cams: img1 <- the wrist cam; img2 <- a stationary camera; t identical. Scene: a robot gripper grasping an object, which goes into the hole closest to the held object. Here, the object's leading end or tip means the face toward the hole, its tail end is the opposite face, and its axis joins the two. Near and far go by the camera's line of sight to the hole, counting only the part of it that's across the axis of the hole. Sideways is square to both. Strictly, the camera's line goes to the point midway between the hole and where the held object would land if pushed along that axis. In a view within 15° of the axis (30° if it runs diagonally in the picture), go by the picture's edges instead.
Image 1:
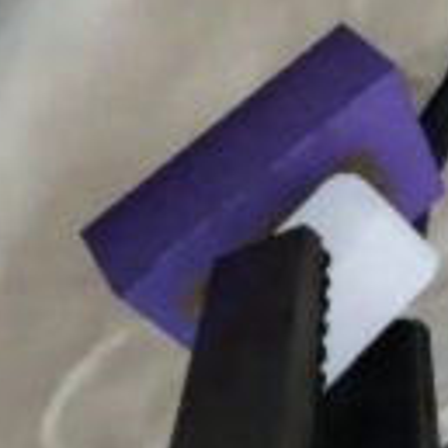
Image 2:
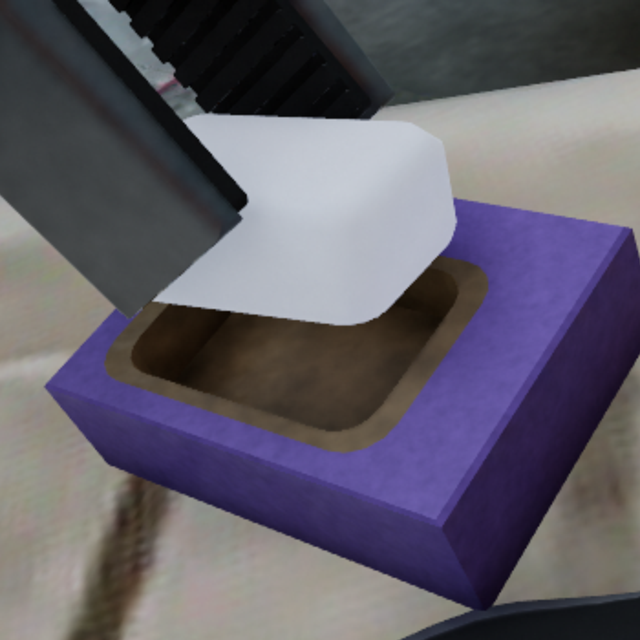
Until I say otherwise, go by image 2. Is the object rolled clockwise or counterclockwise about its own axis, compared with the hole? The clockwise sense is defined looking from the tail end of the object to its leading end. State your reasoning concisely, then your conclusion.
Across its leading end, its midline runs from (167, 255) to (422, 282)
Matched to the hole, that would run from (181, 245) to (409, 294)
So it's rolled about 9° counterclockwise
Answer: counterclockwise

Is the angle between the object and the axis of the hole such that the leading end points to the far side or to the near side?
near side

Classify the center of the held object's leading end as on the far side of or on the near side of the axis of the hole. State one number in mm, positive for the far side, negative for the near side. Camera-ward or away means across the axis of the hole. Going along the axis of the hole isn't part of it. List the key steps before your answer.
Image 2: leading end at (287, 268), hole at (289, 321)
Image 1: leading end at (305, 268), hole at (297, 256)
Let g be the gap along the axis, d the offset away from image 2's camera, and s the offset to the right in image 2
s ≈ 3.0 mm
In image 2 it looks 6.0 mm out along the axis: 0.78 g + 0.63 d - 0.01 s = 6.0
In image 1 it looks 2.8 mm out along the axis: 0.84 g - 0.31 d - 0.46 s = 2.8
Solving: g = 5.8 mm, d = 2.3 mm
Answer: +2.3
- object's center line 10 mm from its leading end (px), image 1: (328, 297)
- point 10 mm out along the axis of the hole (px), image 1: (324, 289)
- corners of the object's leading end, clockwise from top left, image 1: (339, 161), (406, 229), (274, 365), (193, 310)
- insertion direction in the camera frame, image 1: [-0.54, -0.54, 0.64]
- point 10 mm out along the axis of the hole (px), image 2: (258, 265)
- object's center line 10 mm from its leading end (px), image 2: (268, 196)
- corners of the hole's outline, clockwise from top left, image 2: (237, 227), (473, 277), (356, 441), (115, 363)
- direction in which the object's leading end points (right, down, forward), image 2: [0.14, 0.85, 0.51]
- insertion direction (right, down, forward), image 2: [0.28, 0.68, 0.68]
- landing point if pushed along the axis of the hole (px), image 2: (304, 300)
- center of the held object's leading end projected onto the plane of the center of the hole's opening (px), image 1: (289, 248)

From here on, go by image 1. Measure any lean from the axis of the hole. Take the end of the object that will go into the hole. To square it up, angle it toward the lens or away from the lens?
Toward the lens

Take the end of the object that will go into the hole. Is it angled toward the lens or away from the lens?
Away from the lens
